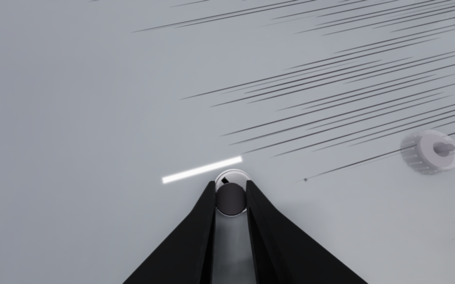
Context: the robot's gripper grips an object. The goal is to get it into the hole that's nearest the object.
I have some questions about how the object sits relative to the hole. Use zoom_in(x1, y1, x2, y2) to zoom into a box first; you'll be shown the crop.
zoom_in(190, 150, 290, 250)
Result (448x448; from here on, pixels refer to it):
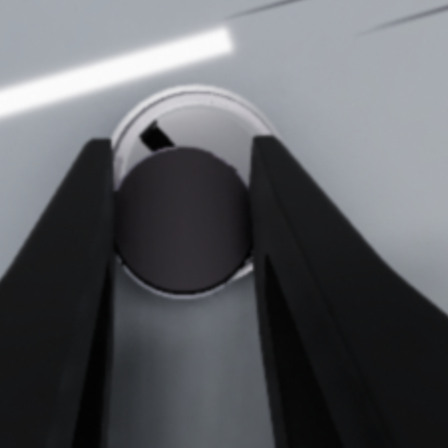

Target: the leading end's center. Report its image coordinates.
(182, 223)

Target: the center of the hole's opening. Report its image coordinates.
(199, 181)

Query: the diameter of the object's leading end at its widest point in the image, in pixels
147 px

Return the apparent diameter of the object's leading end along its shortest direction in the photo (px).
144 px

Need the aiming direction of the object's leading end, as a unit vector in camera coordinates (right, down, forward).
[-0.01, 0.56, 0.83]

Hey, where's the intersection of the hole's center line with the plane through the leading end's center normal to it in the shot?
(201, 181)

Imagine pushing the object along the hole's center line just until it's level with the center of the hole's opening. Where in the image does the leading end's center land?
(181, 222)

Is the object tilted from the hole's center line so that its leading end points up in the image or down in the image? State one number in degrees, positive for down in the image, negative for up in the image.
18

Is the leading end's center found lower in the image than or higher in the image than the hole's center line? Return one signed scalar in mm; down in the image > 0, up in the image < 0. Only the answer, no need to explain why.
5.5

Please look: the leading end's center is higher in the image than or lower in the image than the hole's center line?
lower
